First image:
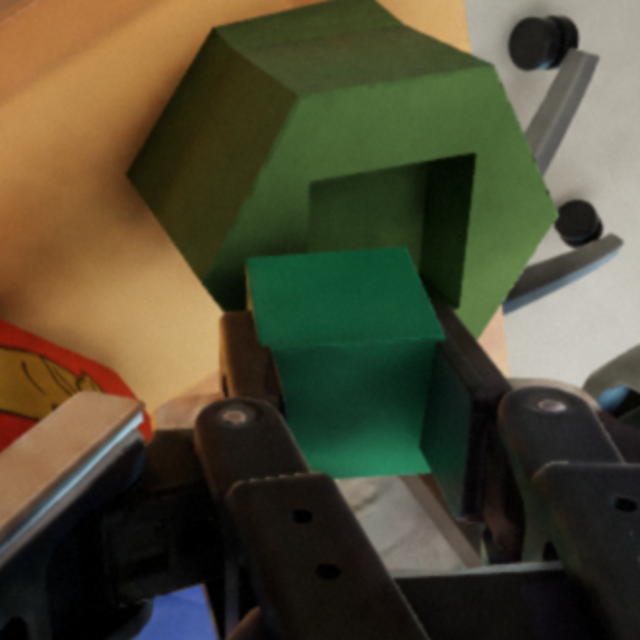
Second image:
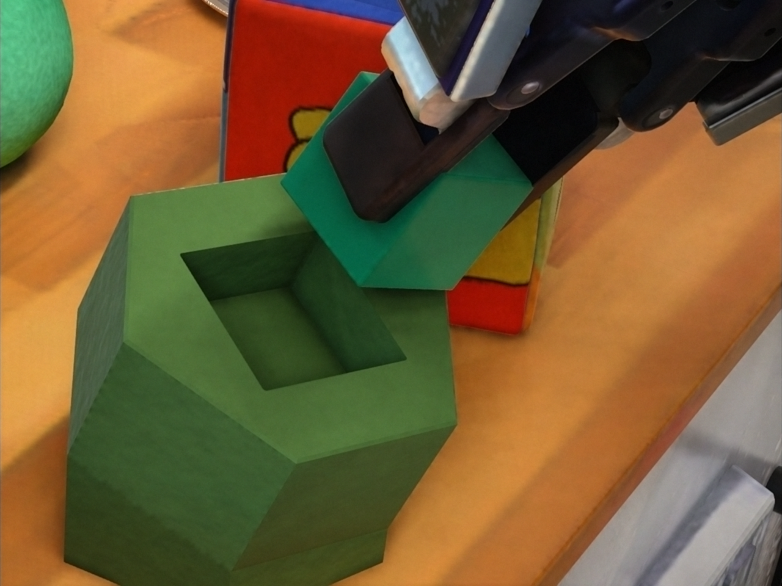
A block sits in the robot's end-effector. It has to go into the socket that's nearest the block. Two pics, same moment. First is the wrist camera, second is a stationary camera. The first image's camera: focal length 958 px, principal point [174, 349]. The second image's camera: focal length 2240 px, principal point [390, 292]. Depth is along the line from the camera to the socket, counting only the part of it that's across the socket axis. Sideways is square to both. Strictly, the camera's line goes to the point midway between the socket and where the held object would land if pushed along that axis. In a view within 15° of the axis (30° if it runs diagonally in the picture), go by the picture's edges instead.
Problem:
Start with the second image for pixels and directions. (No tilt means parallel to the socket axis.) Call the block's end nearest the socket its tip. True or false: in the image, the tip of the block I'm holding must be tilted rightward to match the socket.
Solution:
True
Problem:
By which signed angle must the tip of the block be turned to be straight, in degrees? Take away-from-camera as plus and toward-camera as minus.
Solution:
+14°
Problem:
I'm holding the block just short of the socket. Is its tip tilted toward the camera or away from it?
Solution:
Toward the camera.
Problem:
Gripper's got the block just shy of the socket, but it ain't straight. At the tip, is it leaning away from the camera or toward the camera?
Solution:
Toward
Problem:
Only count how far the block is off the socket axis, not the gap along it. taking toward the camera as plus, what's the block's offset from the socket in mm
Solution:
-18.2 mm
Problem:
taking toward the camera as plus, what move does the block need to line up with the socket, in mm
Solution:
+18.2 mm
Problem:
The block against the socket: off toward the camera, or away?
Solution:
away
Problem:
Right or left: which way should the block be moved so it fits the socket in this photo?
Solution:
left
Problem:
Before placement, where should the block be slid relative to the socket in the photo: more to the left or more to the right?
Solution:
It should be slid more to the left.
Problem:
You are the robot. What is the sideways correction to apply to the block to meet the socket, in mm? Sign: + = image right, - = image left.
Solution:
-5.5 mm
